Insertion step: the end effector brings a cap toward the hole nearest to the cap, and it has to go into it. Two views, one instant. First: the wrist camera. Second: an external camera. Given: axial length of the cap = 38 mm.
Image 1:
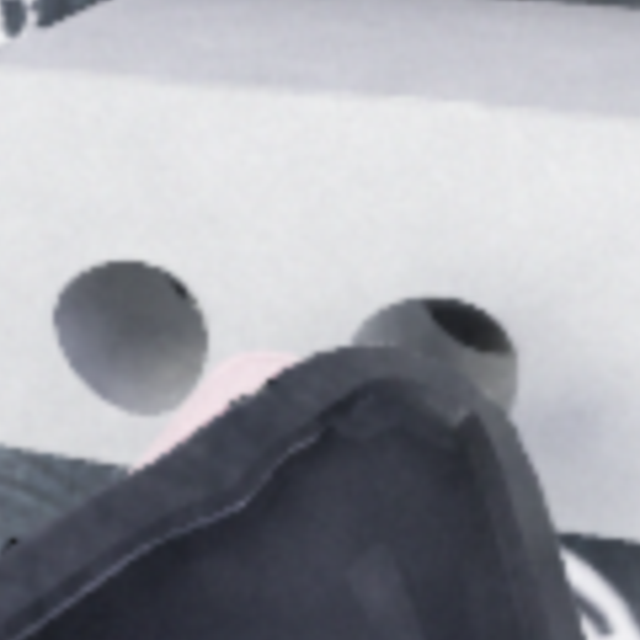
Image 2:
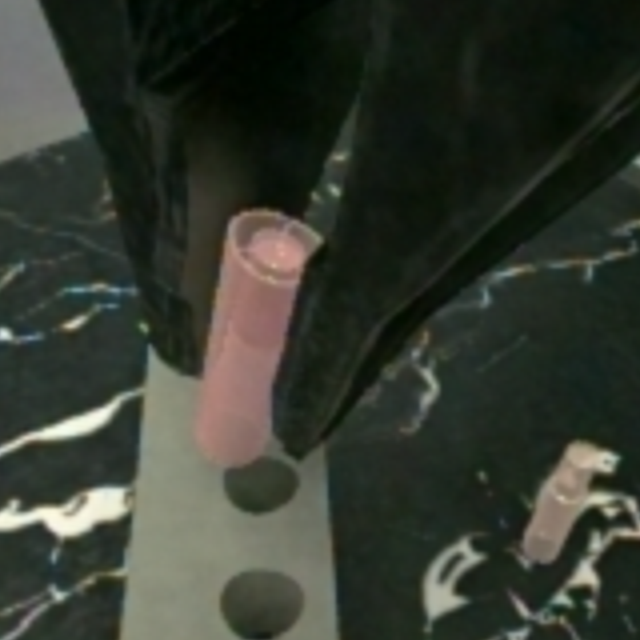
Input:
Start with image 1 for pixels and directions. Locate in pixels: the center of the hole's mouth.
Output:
[433, 376]
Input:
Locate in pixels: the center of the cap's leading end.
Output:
[283, 416]
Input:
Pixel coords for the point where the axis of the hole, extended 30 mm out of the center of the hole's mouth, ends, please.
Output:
[326, 554]
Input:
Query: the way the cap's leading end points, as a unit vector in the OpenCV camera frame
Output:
[0.40, -0.49, 0.77]
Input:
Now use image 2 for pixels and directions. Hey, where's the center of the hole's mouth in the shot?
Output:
[260, 483]
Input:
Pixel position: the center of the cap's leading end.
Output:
[229, 436]
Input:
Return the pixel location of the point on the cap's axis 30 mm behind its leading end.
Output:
[265, 299]
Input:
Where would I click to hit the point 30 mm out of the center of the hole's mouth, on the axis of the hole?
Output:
[254, 360]
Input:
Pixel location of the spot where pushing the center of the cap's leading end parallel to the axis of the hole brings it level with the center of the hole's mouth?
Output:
[236, 510]
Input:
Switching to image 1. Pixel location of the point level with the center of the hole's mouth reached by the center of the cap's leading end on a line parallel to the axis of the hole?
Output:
[358, 318]
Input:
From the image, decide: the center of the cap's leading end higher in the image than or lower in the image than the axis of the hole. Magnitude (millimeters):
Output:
Higher, 4 mm
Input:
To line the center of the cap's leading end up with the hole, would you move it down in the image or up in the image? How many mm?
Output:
Down, 4 mm
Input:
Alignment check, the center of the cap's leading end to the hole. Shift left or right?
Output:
Right
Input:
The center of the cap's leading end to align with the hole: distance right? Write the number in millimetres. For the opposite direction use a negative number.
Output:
6
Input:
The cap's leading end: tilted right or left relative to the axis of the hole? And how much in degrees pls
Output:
Right, 6 degrees
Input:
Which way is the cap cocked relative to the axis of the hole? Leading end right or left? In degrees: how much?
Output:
Right, 6 degrees
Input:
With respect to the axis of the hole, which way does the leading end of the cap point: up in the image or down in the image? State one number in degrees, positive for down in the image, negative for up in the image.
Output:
-12
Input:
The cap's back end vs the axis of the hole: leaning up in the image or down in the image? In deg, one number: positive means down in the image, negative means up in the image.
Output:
12
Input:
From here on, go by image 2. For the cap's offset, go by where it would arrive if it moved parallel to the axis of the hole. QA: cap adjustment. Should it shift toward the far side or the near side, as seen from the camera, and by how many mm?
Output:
Far side, 6 mm
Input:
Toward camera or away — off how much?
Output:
6 mm toward the camera.
